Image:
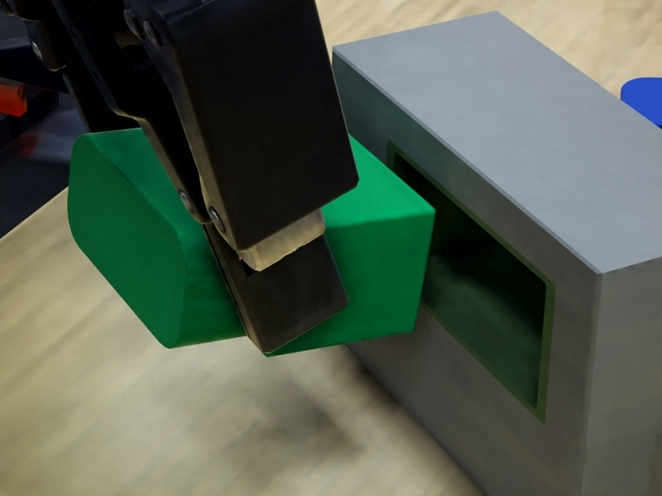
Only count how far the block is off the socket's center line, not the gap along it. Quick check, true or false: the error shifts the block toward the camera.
False
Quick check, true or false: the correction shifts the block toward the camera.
True
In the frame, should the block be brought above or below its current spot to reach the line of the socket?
Below
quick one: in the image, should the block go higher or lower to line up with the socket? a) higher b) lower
b
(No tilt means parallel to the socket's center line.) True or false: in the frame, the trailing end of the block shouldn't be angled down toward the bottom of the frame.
False
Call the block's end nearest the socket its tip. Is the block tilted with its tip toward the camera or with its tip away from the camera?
It's tilted 6° with its tip away from the camera.
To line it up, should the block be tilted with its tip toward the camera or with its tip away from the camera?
Tilt it 6° with its tip toward the camera.
